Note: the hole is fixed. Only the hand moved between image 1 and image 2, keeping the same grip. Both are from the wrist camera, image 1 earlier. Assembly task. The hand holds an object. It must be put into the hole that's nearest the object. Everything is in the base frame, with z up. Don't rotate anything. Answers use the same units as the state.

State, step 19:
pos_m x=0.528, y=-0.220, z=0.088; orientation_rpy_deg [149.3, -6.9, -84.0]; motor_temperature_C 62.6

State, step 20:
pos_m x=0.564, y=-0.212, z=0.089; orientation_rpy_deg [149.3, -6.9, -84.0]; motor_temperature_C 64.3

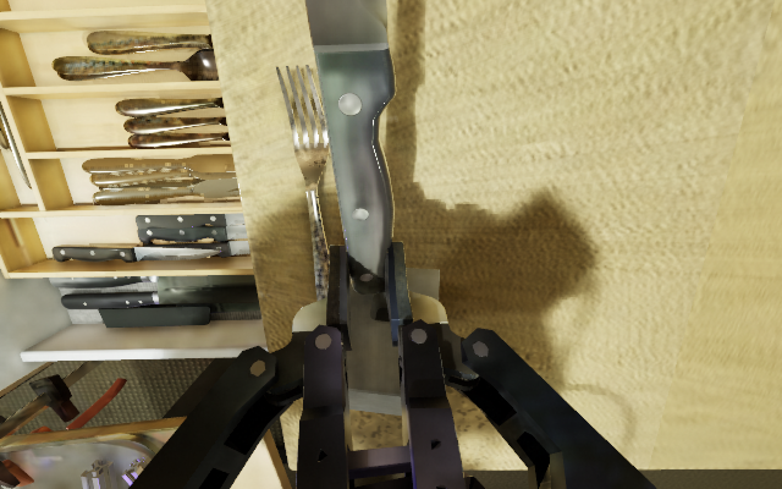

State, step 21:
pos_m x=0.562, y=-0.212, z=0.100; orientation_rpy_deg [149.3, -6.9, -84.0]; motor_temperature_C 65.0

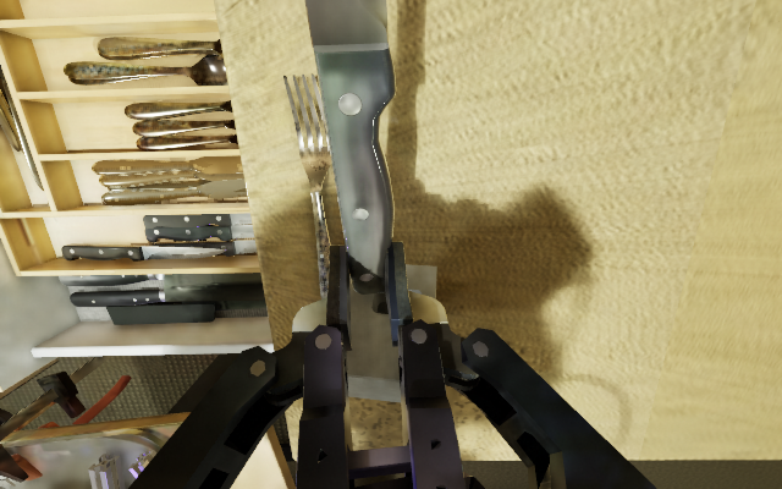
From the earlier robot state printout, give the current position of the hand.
x=0.562, y=-0.212, z=0.100

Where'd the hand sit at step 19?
x=0.528, y=-0.220, z=0.088

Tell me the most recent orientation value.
[149.3, -6.9, -84.0]
